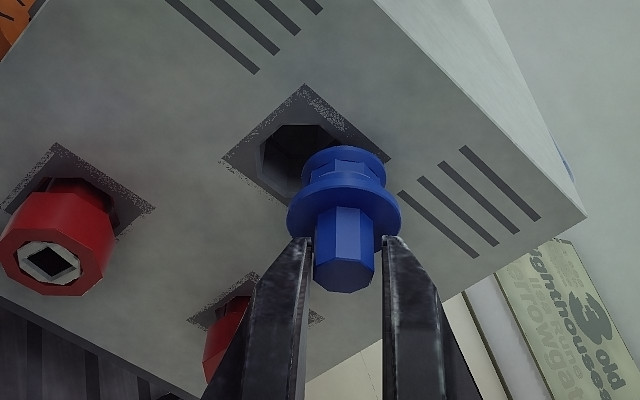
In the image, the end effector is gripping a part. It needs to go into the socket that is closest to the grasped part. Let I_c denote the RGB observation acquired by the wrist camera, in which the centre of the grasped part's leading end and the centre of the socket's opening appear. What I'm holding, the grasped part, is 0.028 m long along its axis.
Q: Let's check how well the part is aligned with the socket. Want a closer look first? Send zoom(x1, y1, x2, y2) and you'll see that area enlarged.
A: zoom(210, 40, 530, 360)
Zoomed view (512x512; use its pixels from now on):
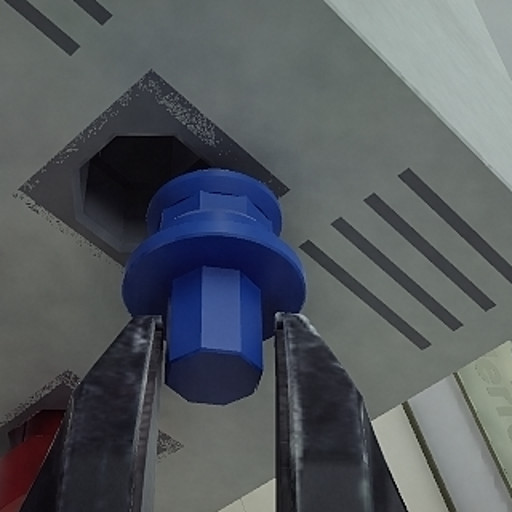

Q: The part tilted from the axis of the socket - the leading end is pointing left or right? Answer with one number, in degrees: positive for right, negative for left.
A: 1

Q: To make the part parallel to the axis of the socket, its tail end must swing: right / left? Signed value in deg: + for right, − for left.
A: 1

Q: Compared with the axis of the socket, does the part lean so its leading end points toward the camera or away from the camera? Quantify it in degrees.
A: toward, 8 degrees

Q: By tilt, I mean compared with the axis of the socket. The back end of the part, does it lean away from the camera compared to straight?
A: Yes

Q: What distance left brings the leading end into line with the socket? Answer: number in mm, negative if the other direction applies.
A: 9

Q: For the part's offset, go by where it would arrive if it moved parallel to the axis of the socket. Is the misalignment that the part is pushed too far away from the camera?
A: No

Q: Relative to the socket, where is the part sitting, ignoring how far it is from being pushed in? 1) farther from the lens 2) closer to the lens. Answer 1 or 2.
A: 2
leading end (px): [214, 208]
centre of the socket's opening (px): [146, 193]
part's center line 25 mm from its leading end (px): [213, 358]
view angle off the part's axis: 45 degrees
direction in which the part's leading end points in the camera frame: [0.03, -0.74, 0.67]
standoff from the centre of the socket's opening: 6 mm
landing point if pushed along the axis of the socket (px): [213, 181]
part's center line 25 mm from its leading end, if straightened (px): [217, 338]
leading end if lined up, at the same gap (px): [144, 220]
